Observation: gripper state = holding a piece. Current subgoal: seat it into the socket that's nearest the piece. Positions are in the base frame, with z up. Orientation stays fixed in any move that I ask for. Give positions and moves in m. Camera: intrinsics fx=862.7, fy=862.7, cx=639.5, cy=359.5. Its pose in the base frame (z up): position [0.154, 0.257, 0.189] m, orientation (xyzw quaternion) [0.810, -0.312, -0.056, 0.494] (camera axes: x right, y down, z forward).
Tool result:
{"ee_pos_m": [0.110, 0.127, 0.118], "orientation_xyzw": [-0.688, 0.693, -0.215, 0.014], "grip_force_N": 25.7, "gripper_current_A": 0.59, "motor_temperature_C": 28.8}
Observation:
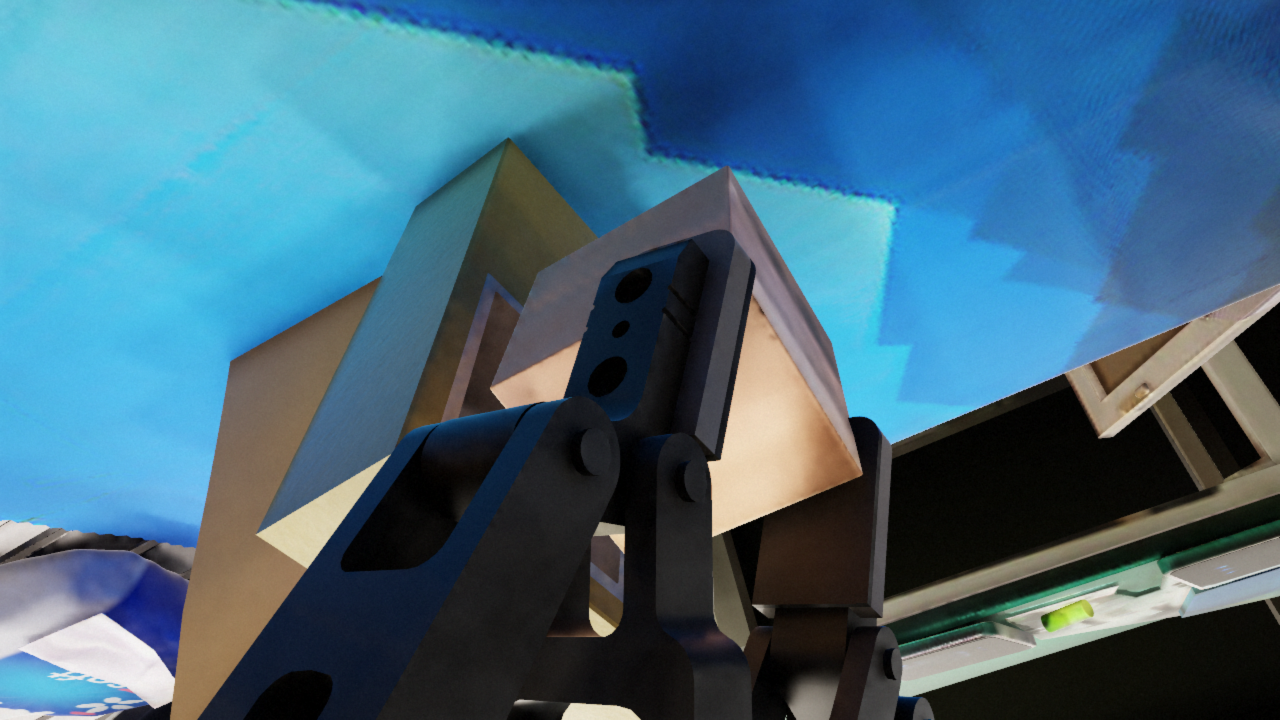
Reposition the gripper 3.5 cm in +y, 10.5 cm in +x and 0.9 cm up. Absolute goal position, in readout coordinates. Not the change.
[0.215, 0.162, 0.127]
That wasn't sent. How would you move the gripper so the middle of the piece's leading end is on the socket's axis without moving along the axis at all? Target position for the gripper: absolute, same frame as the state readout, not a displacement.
[0.110, 0.121, 0.115]
